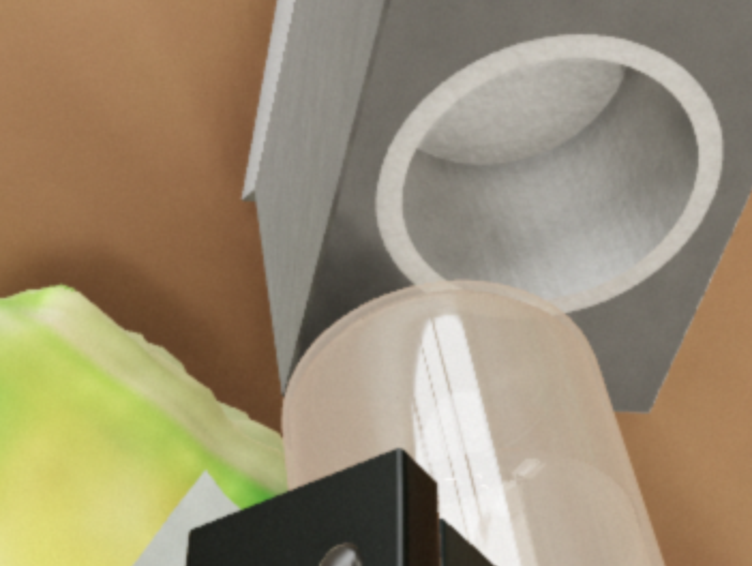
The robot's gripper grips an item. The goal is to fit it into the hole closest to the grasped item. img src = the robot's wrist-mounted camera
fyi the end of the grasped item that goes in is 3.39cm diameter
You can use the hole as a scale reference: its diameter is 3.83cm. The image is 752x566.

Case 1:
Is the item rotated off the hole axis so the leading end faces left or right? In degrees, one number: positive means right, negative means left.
1
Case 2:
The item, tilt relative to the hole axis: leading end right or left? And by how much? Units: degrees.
1° right
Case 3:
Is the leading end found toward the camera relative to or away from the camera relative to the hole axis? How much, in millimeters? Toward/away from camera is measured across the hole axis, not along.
5.5 mm toward
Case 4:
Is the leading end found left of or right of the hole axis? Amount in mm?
19.5 mm left
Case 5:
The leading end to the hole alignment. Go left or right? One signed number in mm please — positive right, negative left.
19.5
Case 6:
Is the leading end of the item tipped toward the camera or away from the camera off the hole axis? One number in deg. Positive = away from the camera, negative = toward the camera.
-1
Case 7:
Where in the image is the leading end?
[437, 382]
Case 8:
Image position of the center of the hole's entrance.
[552, 187]
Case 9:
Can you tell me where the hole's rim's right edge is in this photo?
[697, 141]
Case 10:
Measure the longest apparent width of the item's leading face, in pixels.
299
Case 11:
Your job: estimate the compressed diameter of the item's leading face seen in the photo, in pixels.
203
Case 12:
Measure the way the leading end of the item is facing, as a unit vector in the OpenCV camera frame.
[-0.19, -0.64, 0.74]
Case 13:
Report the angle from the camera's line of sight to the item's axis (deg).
47
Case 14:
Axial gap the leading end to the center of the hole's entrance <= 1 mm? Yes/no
No
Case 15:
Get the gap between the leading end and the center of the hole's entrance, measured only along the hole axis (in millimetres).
31.4
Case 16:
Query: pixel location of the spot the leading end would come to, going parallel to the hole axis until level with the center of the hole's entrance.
[393, 201]
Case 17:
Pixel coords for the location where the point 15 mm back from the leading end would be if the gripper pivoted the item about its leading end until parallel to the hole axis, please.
[464, 488]
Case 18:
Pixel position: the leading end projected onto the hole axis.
[619, 361]
